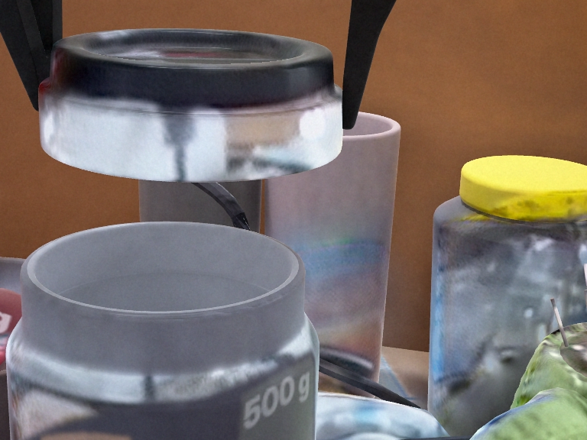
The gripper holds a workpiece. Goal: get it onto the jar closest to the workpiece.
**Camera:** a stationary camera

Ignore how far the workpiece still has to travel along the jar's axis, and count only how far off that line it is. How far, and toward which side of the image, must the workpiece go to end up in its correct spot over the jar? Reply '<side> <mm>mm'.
left 8mm
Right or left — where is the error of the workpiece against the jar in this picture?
Right
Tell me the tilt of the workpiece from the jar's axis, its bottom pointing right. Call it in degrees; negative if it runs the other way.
0
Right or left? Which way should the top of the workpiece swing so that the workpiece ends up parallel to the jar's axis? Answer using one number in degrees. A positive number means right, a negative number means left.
0
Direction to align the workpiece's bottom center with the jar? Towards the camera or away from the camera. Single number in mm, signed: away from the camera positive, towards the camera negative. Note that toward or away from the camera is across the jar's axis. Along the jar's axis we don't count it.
-7
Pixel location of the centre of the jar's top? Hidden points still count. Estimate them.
(165, 261)
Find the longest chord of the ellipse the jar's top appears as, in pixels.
285 px
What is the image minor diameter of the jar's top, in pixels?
97 px
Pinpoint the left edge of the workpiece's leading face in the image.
(41, 141)
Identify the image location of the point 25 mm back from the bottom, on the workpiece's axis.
(194, 55)
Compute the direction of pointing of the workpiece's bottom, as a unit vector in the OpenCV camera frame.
[-0.04, 0.95, 0.30]
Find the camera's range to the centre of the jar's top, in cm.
29.6 cm
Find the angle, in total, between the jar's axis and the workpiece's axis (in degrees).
1 deg
